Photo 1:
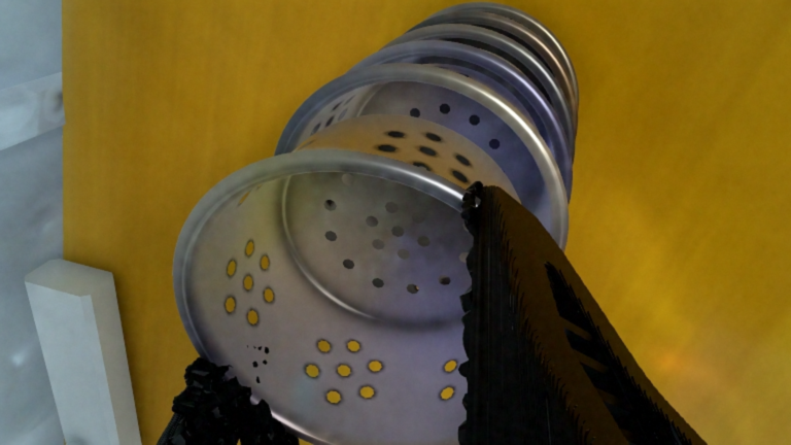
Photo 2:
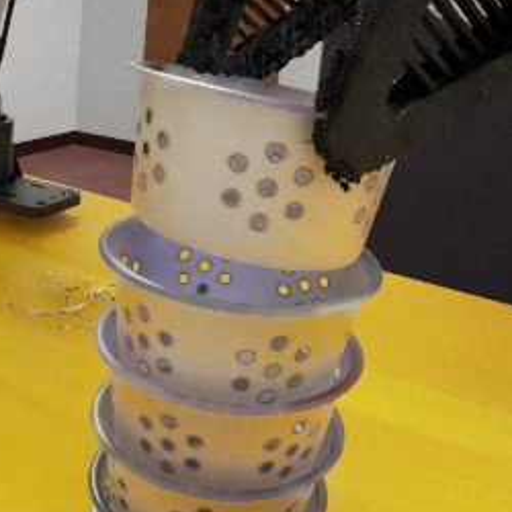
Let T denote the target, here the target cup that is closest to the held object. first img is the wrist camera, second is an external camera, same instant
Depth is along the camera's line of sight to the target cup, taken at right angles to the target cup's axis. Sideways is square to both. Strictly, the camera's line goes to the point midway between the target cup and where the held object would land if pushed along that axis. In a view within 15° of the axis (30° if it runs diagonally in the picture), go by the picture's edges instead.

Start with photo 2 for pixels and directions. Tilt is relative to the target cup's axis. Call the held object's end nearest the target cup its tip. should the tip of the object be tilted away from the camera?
yes
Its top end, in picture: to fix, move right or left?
left
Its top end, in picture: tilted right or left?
right
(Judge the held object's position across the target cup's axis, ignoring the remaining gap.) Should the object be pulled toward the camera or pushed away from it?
pushed
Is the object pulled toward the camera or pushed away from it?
pulled
